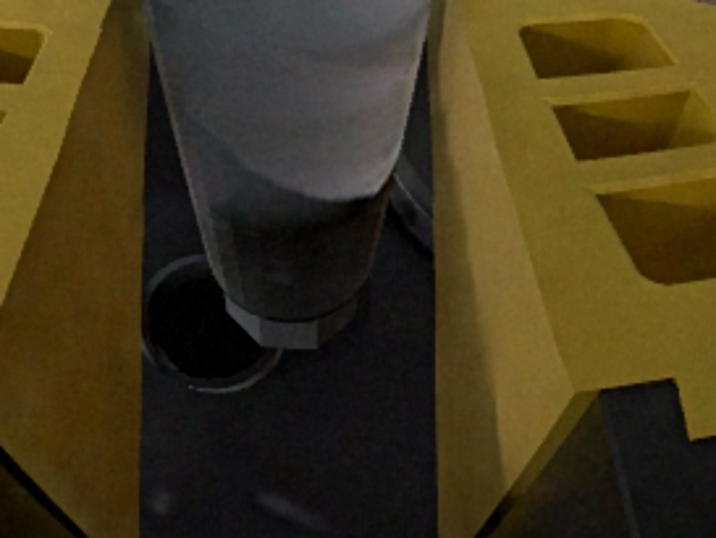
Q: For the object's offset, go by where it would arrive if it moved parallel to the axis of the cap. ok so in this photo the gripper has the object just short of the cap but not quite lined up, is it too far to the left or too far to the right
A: too far to the right
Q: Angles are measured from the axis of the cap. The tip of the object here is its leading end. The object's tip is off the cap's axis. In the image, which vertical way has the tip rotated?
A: Down
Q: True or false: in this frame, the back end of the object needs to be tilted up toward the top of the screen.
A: False
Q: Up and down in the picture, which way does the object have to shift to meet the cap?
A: Down
